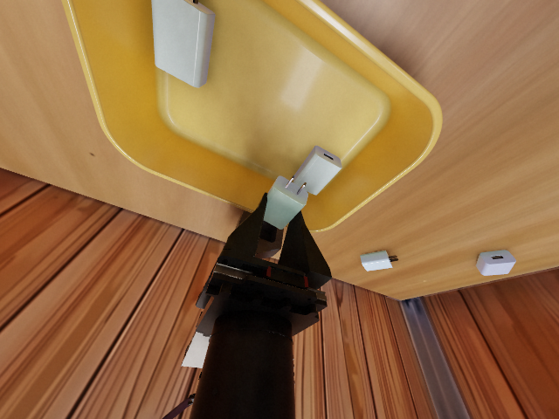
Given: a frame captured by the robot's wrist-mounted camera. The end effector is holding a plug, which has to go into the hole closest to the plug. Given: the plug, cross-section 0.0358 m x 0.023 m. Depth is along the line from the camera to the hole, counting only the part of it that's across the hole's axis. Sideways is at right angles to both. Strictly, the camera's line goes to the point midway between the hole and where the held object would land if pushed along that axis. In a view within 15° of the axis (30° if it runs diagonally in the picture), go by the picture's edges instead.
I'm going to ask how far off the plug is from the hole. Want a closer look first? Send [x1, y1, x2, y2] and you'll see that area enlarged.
[220, 170, 330, 280]
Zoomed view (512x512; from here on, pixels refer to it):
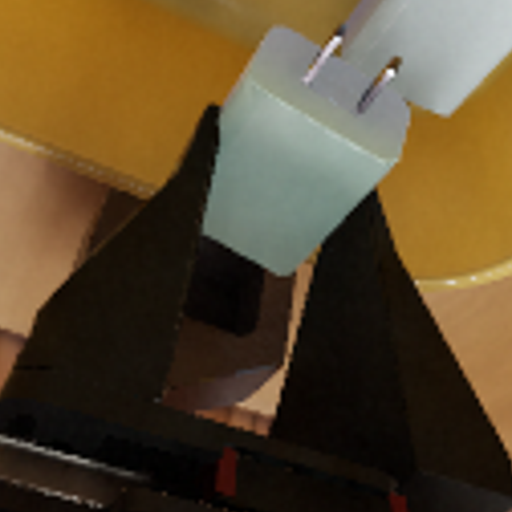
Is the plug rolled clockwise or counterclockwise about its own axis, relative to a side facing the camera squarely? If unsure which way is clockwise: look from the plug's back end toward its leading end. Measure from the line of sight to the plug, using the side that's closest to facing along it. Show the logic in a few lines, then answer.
Across its leading end, its midline runs from x=178, y=178 to x=302, y=248
Square to the camera, that would run from x=183, y=170 to x=298, y=257
So it's rolled about 11° counterclockwise
Final answer: Counterclockwise
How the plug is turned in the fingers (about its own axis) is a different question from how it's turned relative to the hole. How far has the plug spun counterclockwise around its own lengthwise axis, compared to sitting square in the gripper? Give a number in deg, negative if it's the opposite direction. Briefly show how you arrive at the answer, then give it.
Across its leading end, its midline runs from x=178, y=178 to x=302, y=248
Square in the fingers, that would run from x=174, y=188 to x=304, y=238
So it's rolled about 11° clockwise
Final answer: -11
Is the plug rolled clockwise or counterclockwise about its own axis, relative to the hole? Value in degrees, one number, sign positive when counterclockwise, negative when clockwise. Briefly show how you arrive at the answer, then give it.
Across its leading end, its midline runs from x=178, y=178 to x=302, y=248
Matched to the hole, that would run from x=174, y=187 to x=304, y=239
So it's rolled about 10° clockwise
Final answer: -10
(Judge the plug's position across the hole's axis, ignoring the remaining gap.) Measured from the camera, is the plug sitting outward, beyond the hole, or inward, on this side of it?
Inward
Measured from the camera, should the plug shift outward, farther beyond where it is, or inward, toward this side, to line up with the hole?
Outward
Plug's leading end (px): x=241, y=214
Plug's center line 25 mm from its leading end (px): x=285, y=155
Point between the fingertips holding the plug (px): x=267, y=179
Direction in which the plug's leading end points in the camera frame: [-0.44, 0.56, 0.70]
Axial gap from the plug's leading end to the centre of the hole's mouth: 37.2 mm
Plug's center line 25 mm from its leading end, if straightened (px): x=285, y=155
